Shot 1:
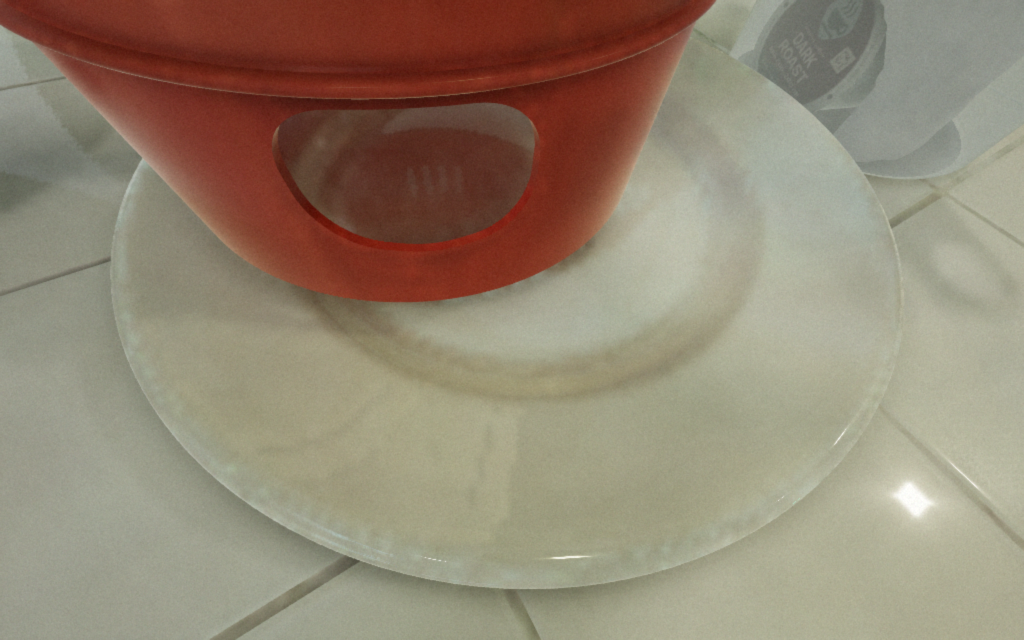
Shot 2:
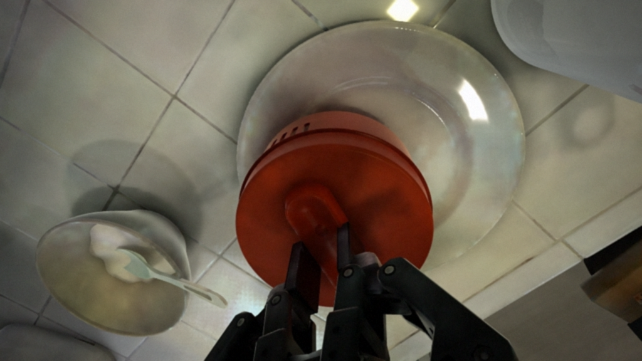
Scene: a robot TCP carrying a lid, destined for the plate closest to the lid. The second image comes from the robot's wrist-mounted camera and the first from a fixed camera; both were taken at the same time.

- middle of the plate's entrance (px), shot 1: [524, 155]
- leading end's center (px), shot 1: [423, 125]
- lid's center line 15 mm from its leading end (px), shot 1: [414, 68]
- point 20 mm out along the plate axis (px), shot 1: [531, 85]
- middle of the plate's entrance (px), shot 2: [373, 178]
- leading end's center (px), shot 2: [335, 188]
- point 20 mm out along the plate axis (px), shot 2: [376, 191]
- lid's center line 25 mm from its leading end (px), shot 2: [334, 205]
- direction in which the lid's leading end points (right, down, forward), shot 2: [0.07, -0.46, 0.89]
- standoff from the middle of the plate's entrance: 5.3 mm
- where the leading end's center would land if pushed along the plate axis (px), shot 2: [335, 185]
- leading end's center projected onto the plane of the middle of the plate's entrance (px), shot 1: [426, 142]
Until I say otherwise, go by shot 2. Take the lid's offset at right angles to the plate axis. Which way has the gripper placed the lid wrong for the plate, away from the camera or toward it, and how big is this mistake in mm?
Away from the camera, 3.8 mm.
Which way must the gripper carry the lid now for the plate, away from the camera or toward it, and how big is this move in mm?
Toward the camera, 3.8 mm.
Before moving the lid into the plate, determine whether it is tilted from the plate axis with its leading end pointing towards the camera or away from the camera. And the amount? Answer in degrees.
0.4° away
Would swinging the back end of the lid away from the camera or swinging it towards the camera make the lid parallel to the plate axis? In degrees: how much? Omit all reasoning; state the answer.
0.4° away
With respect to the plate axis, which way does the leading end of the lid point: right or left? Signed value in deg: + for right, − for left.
0.2
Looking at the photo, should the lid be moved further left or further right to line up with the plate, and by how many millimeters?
Further right, 29.1 mm
